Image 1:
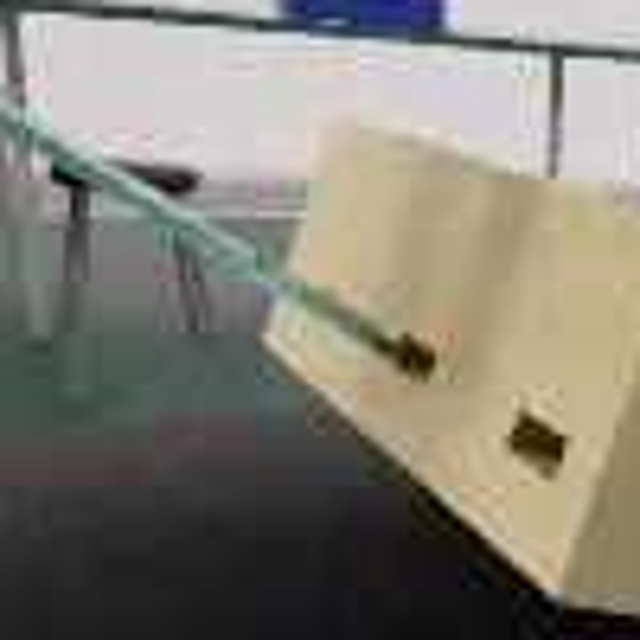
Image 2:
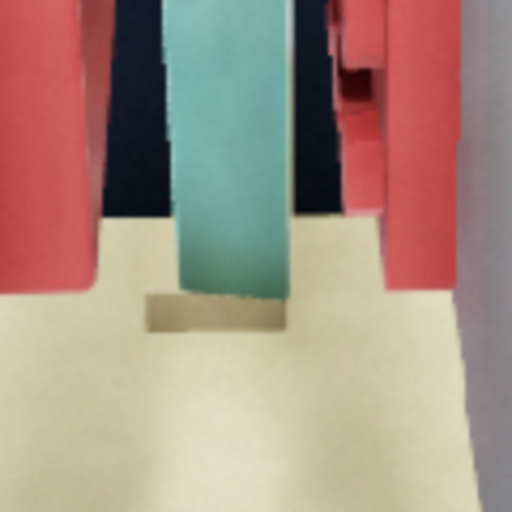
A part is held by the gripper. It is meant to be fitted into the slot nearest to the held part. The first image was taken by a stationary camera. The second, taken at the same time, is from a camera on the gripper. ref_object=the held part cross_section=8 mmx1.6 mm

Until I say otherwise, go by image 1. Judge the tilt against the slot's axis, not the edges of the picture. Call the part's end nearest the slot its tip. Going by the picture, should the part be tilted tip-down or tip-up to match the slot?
tip-up
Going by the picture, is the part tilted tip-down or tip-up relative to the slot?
tip-down
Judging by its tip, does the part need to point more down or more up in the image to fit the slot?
up
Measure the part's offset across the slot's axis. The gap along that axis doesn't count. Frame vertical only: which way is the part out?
Toward the top
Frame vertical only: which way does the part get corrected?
Toward the bottom
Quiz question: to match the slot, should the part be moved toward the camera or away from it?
Toward it
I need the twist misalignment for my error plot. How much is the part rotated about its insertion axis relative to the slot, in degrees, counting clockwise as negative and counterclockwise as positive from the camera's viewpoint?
-6°
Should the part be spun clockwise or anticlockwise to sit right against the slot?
anticlockwise
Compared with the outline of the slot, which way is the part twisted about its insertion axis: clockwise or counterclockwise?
It's twisted clockwise.
